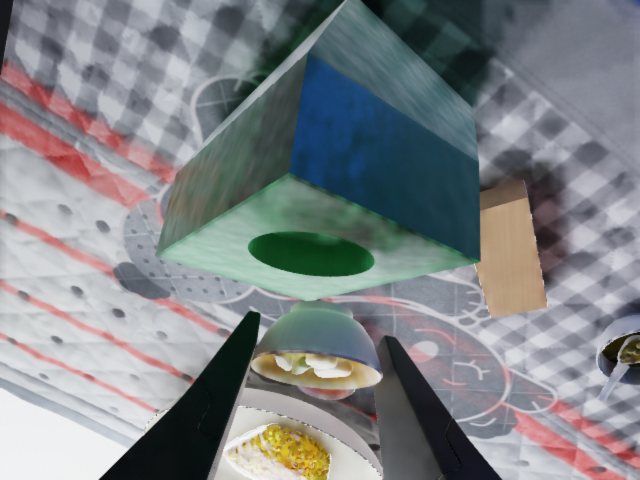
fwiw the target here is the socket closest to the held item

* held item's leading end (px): x=321, y=313
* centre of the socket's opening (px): x=311, y=256
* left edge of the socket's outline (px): x=248, y=249
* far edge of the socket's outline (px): x=309, y=275
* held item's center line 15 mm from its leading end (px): x=317, y=356
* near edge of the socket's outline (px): x=312, y=232
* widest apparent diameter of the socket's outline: 127 px
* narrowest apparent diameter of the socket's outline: 43 px
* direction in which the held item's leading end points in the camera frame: [0.10, -0.86, 0.50]
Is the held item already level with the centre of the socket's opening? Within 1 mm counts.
no
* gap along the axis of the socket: 14.6 mm
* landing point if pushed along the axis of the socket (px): x=326, y=272
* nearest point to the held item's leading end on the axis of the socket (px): x=305, y=300
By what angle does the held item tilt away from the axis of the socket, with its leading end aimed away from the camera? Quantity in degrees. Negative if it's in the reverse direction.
8.5
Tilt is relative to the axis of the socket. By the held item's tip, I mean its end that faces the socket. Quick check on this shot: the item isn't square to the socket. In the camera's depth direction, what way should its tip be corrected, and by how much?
Toward the camera, 8.5°
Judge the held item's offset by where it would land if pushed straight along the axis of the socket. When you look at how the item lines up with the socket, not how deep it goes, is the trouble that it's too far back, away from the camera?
Yes
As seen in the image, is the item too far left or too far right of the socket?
Too far right
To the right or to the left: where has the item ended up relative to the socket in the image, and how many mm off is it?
To the right, 5.7 mm
